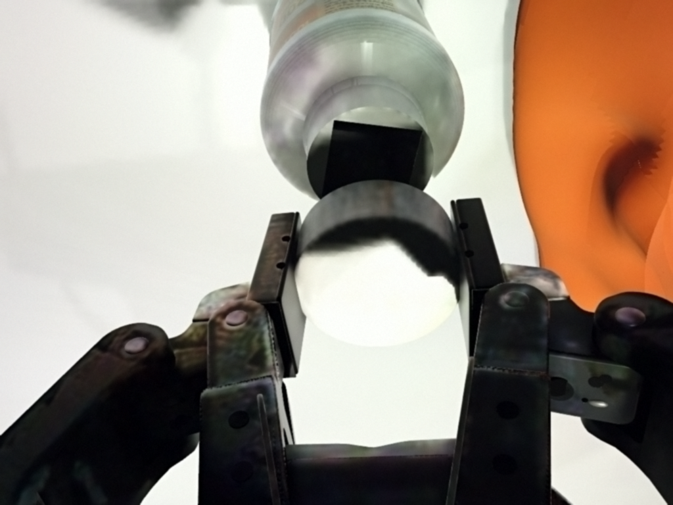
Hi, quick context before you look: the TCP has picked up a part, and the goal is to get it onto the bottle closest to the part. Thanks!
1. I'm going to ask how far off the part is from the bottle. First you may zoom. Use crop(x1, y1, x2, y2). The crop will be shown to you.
crop(220, 80, 550, 410)
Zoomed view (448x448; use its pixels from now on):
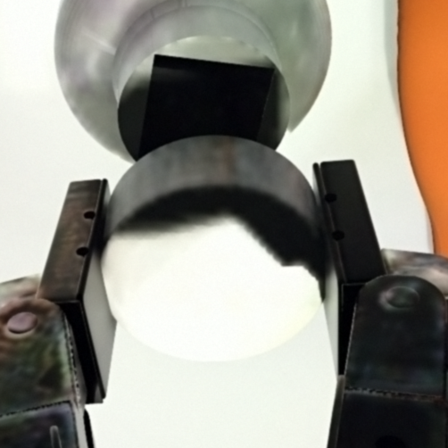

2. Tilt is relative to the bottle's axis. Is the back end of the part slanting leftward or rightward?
It slants leftward.

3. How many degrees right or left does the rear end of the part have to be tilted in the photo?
4.0° right.

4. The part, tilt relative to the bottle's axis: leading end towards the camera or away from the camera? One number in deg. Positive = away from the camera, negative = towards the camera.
1.4

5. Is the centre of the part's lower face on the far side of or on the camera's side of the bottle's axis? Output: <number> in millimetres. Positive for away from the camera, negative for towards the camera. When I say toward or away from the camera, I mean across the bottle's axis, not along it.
18.6

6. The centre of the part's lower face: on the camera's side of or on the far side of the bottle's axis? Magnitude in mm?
far side, 18.6 mm

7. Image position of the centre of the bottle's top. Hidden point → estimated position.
(204, 116)

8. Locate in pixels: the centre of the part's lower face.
(211, 227)

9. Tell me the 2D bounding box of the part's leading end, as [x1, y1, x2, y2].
[105, 135, 319, 306]

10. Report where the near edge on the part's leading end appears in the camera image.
(196, 136)

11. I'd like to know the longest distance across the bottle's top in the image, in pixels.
174 px

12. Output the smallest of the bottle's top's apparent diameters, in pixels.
150 px

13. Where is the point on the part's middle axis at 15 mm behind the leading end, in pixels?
(213, 280)

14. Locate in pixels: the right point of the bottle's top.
(291, 101)

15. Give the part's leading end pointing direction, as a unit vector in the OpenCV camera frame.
[0.03, -0.60, 0.80]

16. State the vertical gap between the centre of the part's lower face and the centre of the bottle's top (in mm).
8.2 mm

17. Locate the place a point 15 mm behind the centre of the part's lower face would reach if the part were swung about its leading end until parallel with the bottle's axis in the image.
(220, 281)

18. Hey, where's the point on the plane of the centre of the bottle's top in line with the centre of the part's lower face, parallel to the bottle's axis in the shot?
(207, 201)

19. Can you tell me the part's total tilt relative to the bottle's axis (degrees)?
4.3 degrees
